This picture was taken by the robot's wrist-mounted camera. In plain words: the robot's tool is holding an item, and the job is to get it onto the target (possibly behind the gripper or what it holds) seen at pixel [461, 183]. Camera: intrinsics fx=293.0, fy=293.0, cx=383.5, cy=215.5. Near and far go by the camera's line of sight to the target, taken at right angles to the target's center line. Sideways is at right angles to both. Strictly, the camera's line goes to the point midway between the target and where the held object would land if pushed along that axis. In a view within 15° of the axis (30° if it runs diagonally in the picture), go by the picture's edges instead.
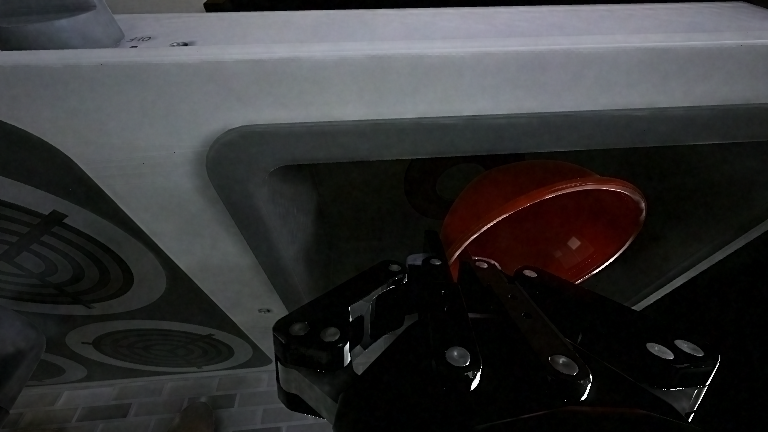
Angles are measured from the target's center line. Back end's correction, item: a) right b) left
b
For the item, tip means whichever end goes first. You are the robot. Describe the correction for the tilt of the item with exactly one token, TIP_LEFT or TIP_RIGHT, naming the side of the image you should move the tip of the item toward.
TIP_RIGHT
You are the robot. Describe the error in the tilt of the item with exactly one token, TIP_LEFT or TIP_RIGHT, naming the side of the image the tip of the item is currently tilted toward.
TIP_LEFT
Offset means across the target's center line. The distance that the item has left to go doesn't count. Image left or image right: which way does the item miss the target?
Image right
